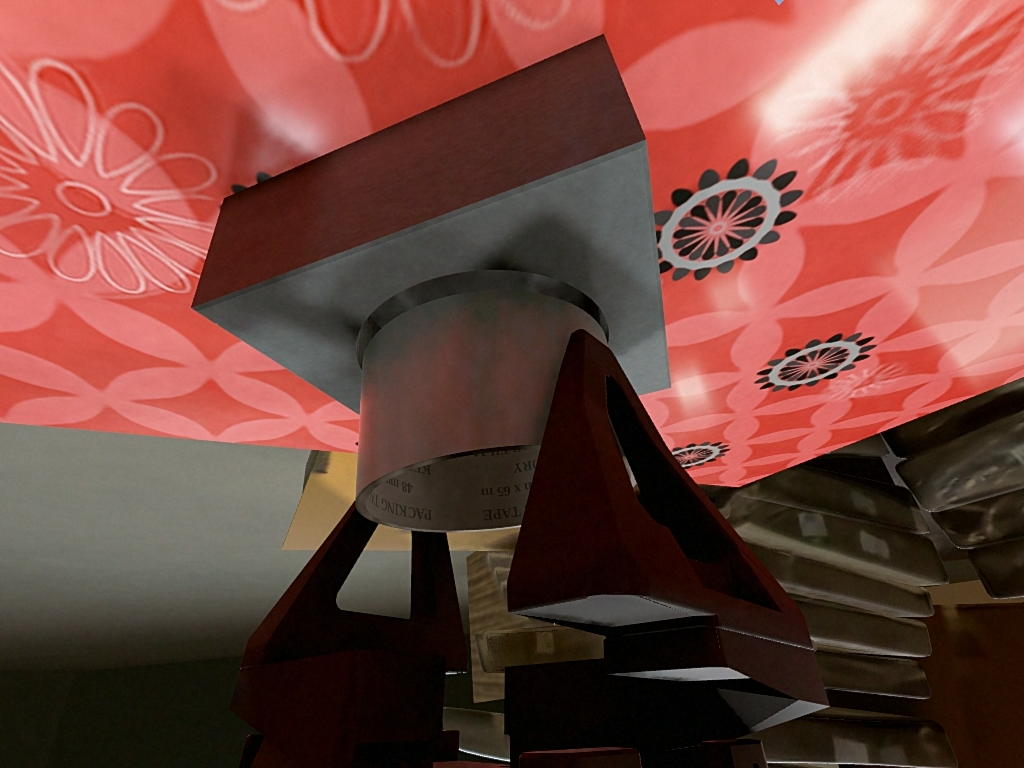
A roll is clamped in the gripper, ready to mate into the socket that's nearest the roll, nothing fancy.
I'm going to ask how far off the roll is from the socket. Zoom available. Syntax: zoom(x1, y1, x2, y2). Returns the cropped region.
zoom(360, 150, 760, 550)
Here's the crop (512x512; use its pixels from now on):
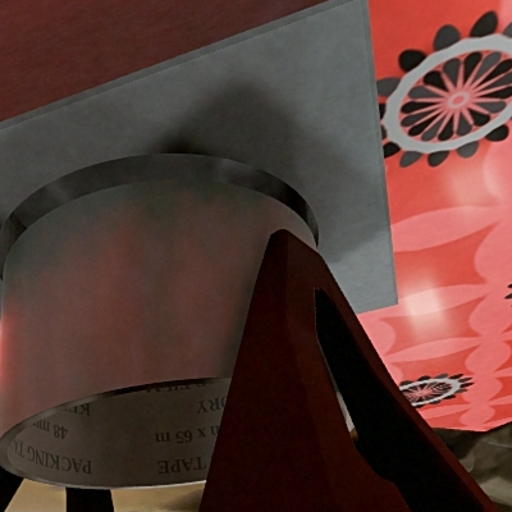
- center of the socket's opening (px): [160, 265]
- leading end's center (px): [163, 282]
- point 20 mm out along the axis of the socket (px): [166, 332]
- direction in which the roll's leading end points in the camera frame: [-0.11, -0.87, 0.49]
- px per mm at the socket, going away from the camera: 2.0
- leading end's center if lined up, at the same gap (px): [161, 275]
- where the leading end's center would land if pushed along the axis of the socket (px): [162, 272]
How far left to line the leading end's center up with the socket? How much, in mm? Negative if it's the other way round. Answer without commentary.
0
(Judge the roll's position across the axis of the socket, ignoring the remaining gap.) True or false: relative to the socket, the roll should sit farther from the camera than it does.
False
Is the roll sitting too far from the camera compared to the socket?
Yes
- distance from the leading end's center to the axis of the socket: 4 mm
